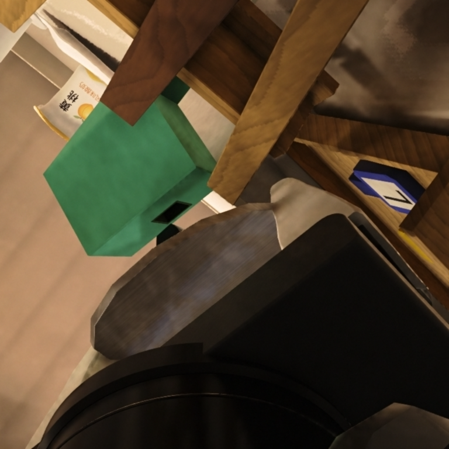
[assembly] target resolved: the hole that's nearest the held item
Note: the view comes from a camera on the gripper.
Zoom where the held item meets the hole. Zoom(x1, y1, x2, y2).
zoom(100, 190, 240, 330)
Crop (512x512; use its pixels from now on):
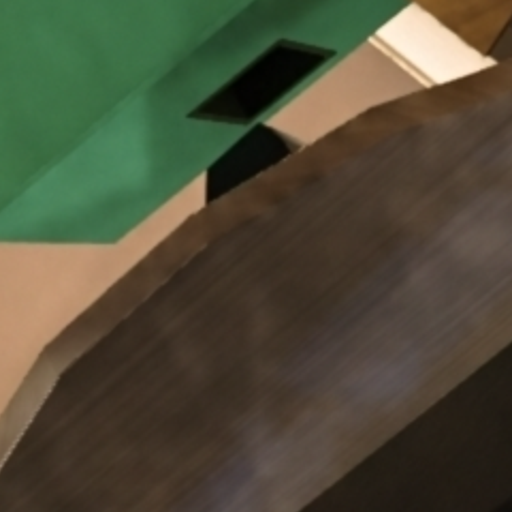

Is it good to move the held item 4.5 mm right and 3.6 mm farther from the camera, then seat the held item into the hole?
Not yet. Tilt the held item's rear end 11° farther from the camera, pivoting on its leading end. Twist it 2° counterclockwise, as seen from its rear end. Then make that move, and guide it straight in.

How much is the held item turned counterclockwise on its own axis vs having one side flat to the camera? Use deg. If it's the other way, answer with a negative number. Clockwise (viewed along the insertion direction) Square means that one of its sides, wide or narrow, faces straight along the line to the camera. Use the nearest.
20
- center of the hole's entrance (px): (263, 83)
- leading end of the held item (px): (250, 152)
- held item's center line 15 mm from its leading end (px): (326, 275)
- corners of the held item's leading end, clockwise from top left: (196, 171), (258, 115), (303, 134), (243, 188)
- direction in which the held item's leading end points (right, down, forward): [-0.51, -0.73, 0.45]
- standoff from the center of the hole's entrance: 6.6 mm
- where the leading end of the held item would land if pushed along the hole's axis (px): (216, 96)
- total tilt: 11°
